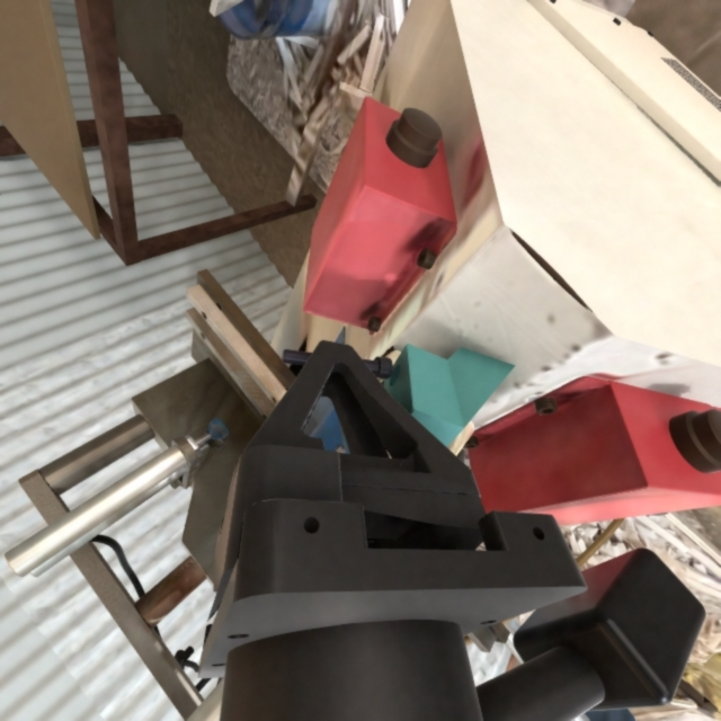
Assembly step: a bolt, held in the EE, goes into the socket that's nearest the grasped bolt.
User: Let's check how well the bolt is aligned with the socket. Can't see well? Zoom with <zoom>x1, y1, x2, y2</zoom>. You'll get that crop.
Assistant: <zoom>310, 310, 430, 430</zoom>
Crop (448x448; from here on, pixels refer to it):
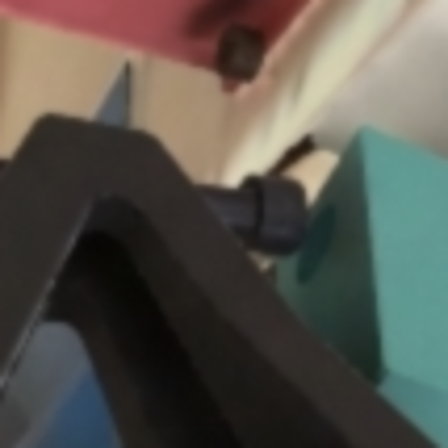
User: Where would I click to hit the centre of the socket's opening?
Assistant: (315, 243)
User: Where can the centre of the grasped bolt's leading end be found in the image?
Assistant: (291, 218)
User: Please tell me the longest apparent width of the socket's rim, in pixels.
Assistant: 87
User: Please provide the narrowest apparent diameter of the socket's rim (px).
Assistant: 25
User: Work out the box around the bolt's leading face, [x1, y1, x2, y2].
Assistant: [273, 177, 310, 258]
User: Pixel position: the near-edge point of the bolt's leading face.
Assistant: (309, 222)
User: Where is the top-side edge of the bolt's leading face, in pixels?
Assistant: (298, 178)
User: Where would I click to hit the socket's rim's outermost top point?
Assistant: (331, 203)
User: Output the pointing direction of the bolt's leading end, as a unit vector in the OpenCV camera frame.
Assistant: [0.93, 0.12, 0.36]
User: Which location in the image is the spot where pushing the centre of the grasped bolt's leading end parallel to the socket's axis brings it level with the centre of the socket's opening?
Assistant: (318, 228)
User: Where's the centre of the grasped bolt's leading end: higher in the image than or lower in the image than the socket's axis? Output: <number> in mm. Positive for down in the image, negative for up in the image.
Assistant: -1.8
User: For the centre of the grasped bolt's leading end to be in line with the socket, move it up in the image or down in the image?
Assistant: Down
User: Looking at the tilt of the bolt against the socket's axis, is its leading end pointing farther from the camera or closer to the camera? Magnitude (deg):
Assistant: 11 degrees farther
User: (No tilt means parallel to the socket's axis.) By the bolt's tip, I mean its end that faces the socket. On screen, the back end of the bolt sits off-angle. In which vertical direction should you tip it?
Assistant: Up
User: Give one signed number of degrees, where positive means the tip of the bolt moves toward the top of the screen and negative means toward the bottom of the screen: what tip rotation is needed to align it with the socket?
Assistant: -13
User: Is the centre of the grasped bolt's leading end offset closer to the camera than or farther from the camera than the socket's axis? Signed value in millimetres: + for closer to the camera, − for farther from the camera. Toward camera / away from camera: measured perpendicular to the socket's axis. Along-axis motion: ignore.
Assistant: -1.1
